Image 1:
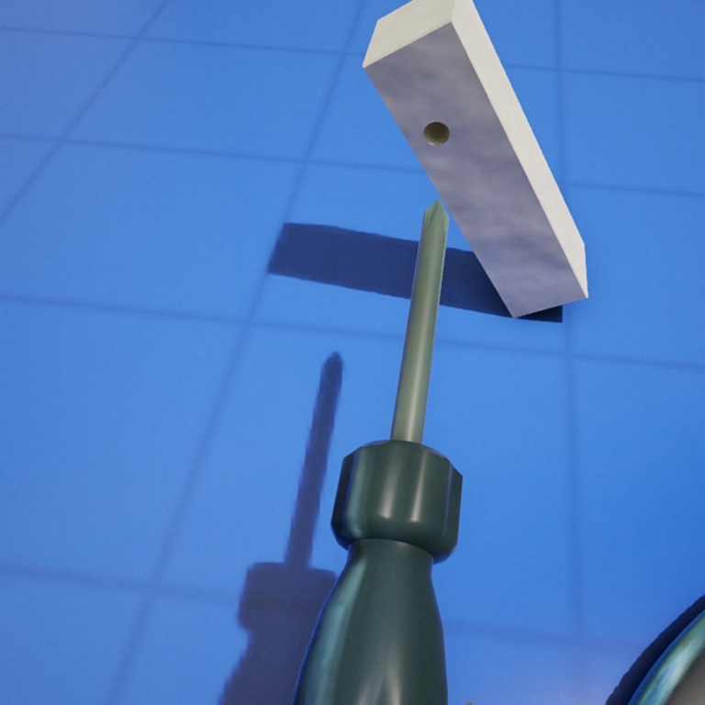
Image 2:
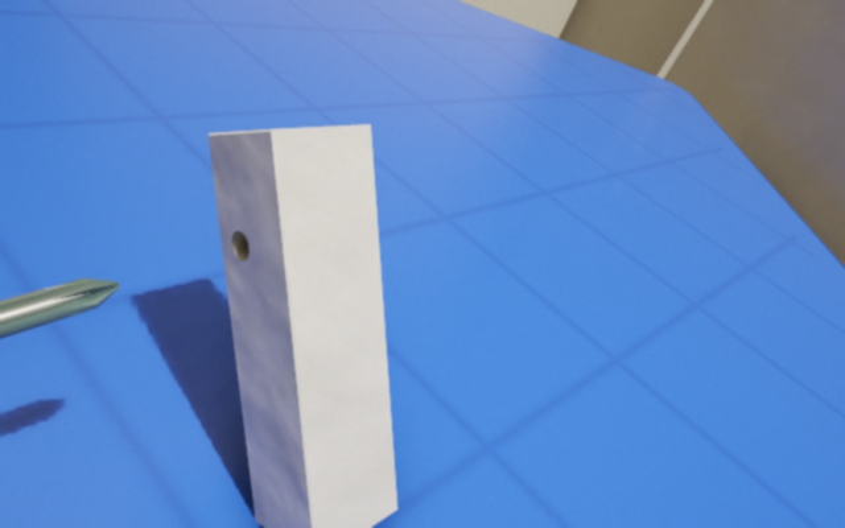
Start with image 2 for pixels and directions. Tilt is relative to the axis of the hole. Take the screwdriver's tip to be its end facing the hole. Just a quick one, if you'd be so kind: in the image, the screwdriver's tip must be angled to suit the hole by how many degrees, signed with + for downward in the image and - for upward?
+5°
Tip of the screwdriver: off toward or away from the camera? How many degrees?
Toward, 4°
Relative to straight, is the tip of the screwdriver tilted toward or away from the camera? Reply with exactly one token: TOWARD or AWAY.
TOWARD
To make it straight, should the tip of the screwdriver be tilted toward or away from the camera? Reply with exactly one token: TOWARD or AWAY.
AWAY
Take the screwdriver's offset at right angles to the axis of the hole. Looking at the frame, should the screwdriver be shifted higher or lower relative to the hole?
Higher
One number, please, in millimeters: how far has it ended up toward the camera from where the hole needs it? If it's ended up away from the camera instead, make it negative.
+1.8 mm
